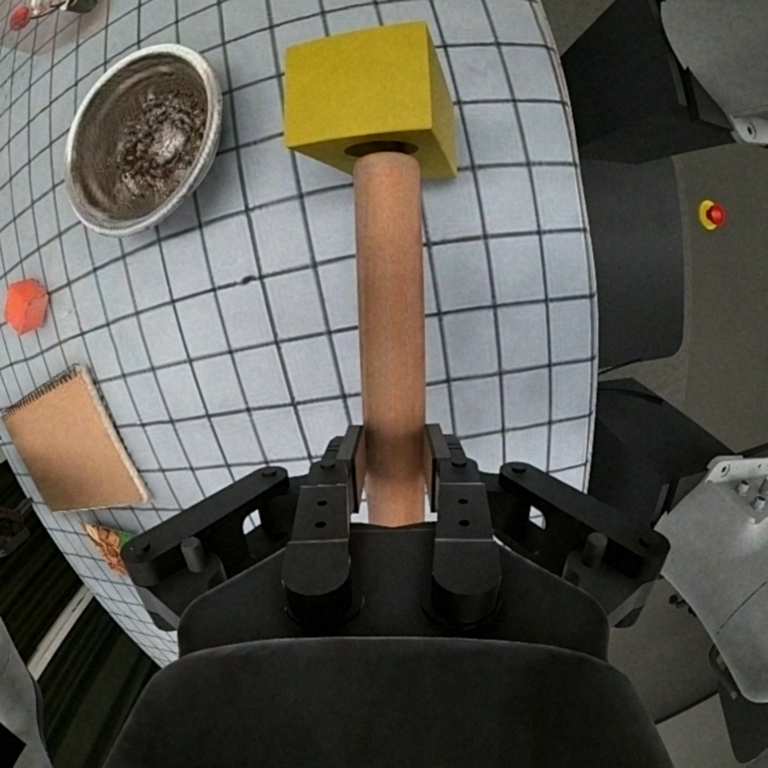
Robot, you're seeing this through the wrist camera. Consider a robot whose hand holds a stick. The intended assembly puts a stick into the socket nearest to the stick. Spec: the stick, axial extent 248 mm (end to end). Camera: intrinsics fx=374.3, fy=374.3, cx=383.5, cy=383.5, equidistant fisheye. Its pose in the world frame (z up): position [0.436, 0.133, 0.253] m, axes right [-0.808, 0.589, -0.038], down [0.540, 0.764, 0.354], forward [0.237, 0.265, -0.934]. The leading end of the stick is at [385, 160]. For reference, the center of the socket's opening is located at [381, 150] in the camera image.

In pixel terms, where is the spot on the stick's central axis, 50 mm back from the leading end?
[389, 275]
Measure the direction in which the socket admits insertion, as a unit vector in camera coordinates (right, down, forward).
[-0.03, -0.94, -0.35]
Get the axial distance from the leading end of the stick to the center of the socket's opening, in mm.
7 mm
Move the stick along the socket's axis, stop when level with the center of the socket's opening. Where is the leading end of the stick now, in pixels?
[385, 145]
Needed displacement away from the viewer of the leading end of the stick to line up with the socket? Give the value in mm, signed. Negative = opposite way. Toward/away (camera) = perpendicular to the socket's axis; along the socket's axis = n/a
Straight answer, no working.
+8
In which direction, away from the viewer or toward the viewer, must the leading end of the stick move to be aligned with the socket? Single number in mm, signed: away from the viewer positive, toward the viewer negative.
+8
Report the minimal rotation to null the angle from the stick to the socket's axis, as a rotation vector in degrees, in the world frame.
[-7, 5, -1]
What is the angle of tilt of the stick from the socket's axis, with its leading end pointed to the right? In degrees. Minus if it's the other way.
0
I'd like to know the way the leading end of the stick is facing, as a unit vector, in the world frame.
[-0.55, -0.82, -0.14]
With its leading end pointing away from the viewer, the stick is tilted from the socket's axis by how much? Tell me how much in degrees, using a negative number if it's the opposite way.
+8
